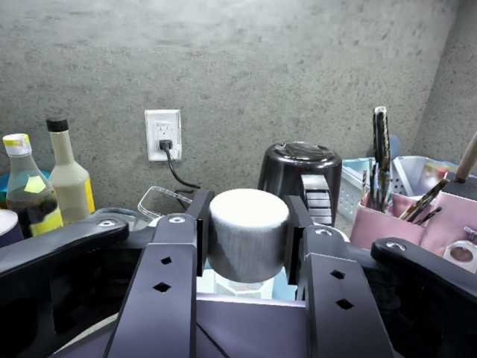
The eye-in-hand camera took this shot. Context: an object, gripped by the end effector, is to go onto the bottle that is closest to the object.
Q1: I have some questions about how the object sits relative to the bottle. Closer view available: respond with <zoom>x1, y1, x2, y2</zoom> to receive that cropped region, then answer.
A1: <zoom>160, 198, 320, 358</zoom>
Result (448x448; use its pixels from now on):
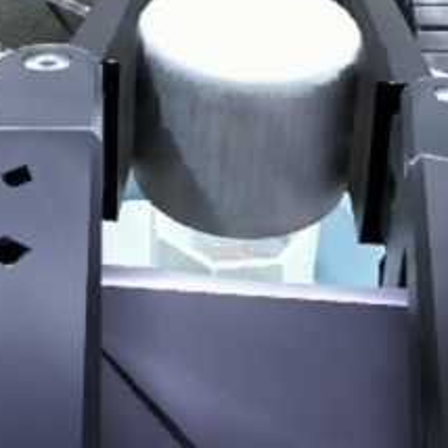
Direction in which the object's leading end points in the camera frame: [-0.06, 0.91, 0.42]
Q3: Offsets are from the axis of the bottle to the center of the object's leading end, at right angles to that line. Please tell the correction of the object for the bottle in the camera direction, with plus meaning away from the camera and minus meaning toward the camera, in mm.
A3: +2.6 mm
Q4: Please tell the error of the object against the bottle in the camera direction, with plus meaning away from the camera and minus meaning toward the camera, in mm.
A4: -2.6 mm
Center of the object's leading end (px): (239, 162)
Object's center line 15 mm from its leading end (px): (246, 77)
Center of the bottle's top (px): (234, 205)
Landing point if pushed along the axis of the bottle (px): (235, 217)
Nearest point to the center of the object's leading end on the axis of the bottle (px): (238, 150)
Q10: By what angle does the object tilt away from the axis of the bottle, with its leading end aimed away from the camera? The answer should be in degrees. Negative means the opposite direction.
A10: 0
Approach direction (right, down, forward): [-0.05, 0.91, 0.41]
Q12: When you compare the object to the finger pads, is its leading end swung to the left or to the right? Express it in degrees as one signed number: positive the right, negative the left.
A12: 0
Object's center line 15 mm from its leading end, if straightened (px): (246, 76)
